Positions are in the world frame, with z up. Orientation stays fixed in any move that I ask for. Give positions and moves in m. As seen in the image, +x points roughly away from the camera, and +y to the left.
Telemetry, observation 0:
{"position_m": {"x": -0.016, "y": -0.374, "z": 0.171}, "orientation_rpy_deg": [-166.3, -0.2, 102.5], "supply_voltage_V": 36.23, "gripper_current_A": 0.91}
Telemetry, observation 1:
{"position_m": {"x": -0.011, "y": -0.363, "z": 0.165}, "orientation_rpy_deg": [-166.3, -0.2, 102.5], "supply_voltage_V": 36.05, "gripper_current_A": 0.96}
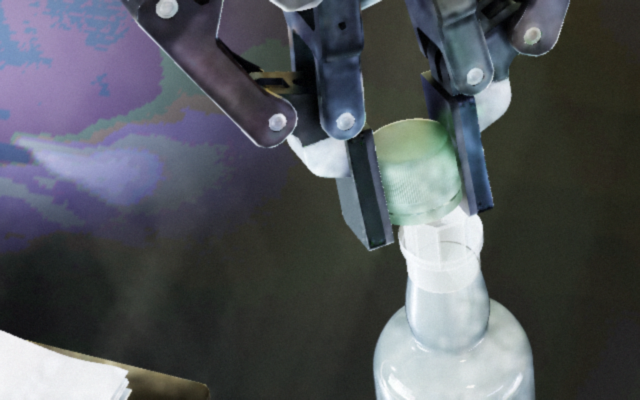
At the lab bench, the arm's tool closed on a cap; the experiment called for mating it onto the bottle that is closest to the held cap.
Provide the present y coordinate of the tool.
-0.363 m
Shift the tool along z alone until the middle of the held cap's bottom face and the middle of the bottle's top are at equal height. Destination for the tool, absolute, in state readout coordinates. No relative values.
{"x": -0.011, "y": -0.363, "z": 0.159}
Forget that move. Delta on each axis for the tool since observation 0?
{"x": 0.005, "y": 0.011, "z": -0.006}
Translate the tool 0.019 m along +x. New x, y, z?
{"x": 0.008, "y": -0.363, "z": 0.165}
